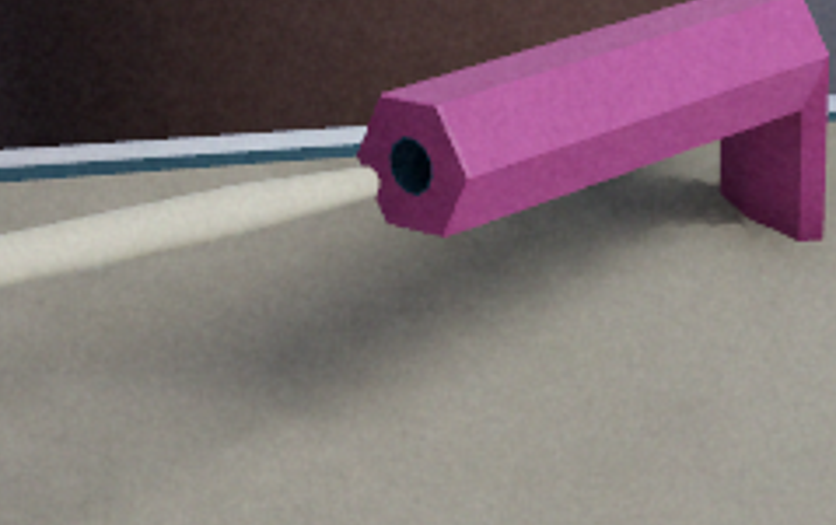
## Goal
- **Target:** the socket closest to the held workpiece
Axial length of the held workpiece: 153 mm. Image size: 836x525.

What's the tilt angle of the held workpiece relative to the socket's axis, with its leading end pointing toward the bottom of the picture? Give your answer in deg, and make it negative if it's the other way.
+4.3

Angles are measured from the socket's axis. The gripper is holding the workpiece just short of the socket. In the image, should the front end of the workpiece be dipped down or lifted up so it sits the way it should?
up

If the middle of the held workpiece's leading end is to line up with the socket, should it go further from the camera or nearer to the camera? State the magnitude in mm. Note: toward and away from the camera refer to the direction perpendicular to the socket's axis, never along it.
0 mm

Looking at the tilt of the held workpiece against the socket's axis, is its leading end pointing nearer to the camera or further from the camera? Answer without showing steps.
further

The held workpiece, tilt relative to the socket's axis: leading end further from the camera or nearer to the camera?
further

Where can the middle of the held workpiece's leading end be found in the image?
(370, 182)

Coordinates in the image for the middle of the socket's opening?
(411, 166)

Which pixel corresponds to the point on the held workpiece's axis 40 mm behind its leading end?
(56, 250)

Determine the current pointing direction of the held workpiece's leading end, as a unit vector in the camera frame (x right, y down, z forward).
[0.63, -0.14, 0.76]

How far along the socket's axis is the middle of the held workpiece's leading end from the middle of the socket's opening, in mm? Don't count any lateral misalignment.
6 mm

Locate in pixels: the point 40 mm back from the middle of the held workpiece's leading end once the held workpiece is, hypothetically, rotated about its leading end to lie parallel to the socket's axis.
(55, 285)

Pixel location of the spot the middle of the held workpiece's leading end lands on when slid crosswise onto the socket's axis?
(371, 179)

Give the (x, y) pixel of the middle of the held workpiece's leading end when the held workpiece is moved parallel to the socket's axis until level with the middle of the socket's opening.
(409, 169)
